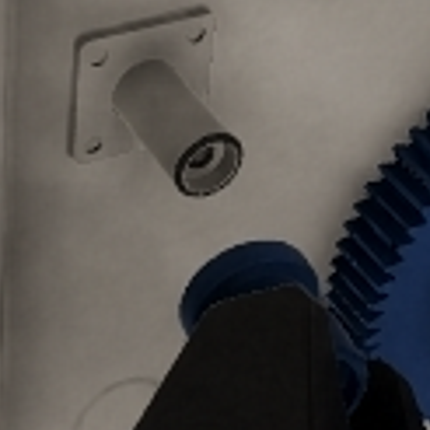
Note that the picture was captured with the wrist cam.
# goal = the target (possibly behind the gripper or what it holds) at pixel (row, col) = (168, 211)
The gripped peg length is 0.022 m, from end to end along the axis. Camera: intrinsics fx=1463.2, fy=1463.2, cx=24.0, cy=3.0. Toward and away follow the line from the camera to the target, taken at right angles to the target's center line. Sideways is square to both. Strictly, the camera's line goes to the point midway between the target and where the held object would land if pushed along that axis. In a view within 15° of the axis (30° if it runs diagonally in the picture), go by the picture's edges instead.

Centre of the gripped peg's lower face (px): [243, 291]
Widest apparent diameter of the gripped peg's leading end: 141 px
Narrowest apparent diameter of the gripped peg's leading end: 93 px
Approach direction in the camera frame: [-0.40, -0.50, 0.77]
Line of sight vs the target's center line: 49.3 degrees
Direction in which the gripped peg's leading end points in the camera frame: [-0.27, -0.52, 0.81]
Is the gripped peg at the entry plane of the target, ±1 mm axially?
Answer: No
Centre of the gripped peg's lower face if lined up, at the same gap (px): [279, 247]
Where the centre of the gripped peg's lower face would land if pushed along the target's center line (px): [178, 209]
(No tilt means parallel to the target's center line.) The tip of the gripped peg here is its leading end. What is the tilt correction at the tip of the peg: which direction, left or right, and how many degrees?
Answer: Left, 7.0°
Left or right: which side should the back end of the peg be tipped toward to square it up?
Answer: Right
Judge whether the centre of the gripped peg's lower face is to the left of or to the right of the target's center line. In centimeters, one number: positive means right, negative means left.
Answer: -0.6
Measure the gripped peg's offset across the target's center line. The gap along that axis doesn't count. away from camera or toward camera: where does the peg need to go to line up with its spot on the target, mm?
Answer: toward camera, 2 mm
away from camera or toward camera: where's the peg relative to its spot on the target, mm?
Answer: away from camera, 2 mm
